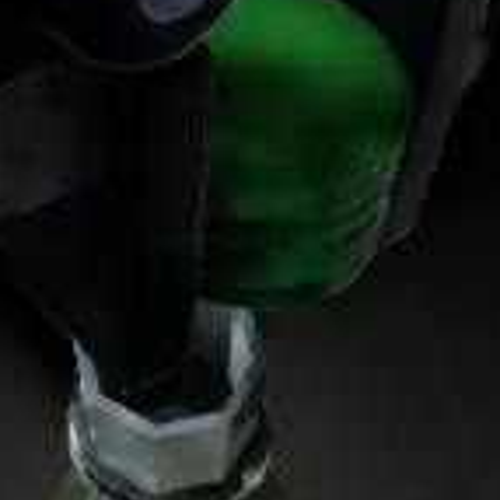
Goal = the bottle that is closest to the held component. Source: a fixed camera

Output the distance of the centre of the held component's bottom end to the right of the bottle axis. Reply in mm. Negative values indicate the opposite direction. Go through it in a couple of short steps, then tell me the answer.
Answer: Lower end at (238, 203), bottle at (168, 349)
Gap along the axis ≈ 17.0 mm
Pushed straight on, it lands at (232, 310)
Its miss has a component of 63.1 px to the right
Scale that way ≈ 9.41 px/mm
Offset = 63.1 / 9.41 = 6.7 mm
Final answer: 6.7

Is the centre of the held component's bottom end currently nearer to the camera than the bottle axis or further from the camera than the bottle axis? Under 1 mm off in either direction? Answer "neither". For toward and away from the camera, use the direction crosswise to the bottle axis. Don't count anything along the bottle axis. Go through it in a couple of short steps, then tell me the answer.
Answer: Lower end at (238, 203), bottle at (168, 349)
Gap along the axis ≈ 17.0 mm
Pushed straight on, it lands at (232, 310)
Its miss has a component of 41.7 px further from the camera
Scale that way ≈ 8.2 px/mm
Offset = 41.7 / 8.2 = 5.1 mm
Final answer: Further

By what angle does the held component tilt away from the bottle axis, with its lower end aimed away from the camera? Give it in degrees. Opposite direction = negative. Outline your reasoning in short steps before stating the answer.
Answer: If it were straight, the held component would be seen about 41° from end-on
It's seen about 44° from end-on
Its upper end leans 44 - 41 = 3° further from the camera, so its lower end points nearer to the camera
Final answer: -3

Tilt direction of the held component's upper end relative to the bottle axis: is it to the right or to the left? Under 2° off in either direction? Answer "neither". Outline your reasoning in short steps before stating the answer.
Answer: Lower end at (238, 203)
10 mm back along its center line: (249, 120)
If it were straight, that would be at (239, 123)
The difference has a component of 10.6 px to the right
At about 11.98 px/mm, that's 10.6 / 11.98 = 0.9 mm
Its upper end leans asin(0.9 / 10) = 5° that way, so its lower end points to the left
Final answer: Right
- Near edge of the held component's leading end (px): (242, 320)
